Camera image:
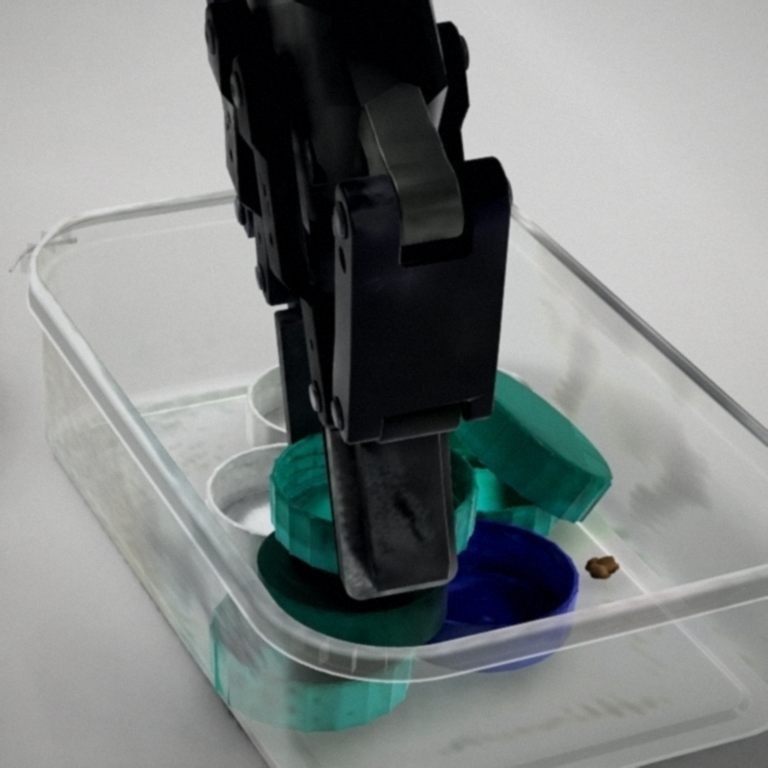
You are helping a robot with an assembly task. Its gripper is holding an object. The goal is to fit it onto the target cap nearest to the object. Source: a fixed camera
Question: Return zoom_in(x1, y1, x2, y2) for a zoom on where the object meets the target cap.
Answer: zoom_in(200, 310, 580, 690)
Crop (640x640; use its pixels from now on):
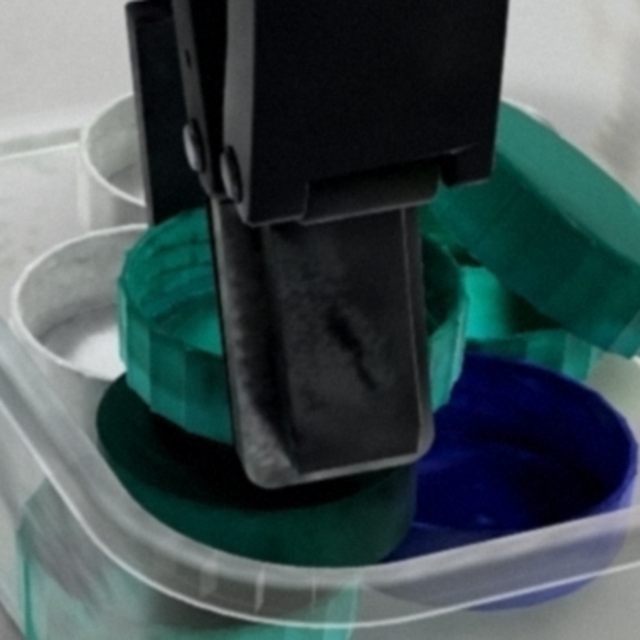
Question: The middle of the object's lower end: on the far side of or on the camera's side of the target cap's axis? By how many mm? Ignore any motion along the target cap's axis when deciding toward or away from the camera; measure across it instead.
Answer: 5.1 mm to the far side
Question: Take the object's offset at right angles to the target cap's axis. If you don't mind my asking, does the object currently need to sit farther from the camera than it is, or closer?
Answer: closer
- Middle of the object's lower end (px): (289, 368)
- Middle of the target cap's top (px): (257, 419)
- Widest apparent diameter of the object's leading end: 338 px
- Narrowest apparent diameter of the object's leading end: 175 px
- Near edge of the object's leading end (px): (286, 460)
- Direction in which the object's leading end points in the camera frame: [-0.05, 0.88, 0.47]
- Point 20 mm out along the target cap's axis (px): (263, 272)
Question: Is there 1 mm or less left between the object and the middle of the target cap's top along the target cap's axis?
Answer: No
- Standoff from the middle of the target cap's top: 4.1 mm
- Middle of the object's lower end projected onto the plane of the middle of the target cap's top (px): (288, 397)
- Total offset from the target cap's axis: 6.2 mm
